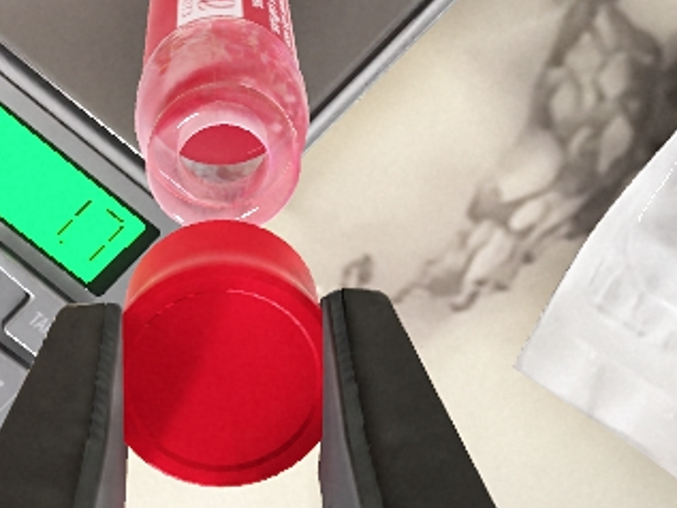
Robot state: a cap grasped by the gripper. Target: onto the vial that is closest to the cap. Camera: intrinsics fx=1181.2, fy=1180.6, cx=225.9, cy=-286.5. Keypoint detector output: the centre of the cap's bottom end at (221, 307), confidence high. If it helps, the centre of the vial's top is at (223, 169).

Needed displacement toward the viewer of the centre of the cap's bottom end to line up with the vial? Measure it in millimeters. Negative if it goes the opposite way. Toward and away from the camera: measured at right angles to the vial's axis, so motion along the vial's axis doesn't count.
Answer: -0.2
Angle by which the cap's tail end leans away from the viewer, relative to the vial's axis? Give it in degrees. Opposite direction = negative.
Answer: -3.5
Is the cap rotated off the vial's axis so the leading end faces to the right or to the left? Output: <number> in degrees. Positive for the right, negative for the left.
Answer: +0.3
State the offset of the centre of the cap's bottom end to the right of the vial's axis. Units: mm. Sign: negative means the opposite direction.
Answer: -0.5
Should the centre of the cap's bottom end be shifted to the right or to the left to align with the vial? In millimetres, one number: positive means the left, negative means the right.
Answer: -0.5
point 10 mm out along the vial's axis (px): (225, 230)
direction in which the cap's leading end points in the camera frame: [-0.01, -0.12, 0.99]
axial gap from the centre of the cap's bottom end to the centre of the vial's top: 20.7 mm
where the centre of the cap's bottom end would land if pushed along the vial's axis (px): (218, 167)
